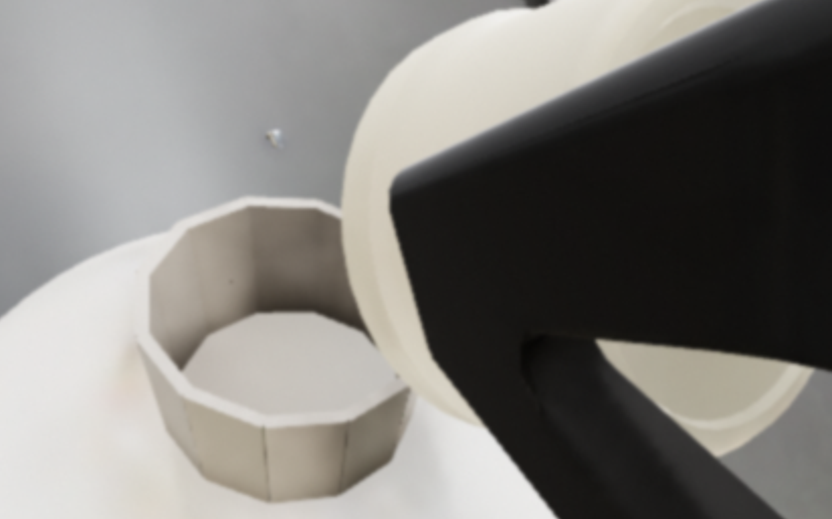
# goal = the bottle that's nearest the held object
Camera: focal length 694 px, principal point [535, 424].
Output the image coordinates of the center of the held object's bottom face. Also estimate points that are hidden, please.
[524, 240]
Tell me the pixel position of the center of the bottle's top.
[293, 301]
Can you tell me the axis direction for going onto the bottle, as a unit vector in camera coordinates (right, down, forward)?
[-0.29, 0.47, 0.83]
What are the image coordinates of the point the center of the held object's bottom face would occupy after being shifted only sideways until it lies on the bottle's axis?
[292, 196]
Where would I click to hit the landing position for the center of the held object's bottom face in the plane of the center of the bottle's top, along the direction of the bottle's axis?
[488, 331]
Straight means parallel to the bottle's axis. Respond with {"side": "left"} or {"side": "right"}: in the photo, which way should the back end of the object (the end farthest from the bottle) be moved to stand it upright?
{"side": "left"}
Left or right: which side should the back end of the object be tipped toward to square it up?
Left
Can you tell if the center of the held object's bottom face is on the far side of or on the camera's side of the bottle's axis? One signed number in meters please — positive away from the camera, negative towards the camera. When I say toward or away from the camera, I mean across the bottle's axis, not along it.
0.0019
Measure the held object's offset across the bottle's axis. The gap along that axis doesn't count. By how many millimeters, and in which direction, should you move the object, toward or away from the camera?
1.9 mm toward the camera
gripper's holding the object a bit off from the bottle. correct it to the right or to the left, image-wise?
to the left
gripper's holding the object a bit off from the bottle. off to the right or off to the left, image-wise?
to the right
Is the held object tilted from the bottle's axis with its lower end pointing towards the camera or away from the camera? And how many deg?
Away, 34 degrees
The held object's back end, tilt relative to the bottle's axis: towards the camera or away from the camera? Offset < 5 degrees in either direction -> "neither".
Towards
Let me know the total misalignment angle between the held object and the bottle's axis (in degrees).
44 degrees
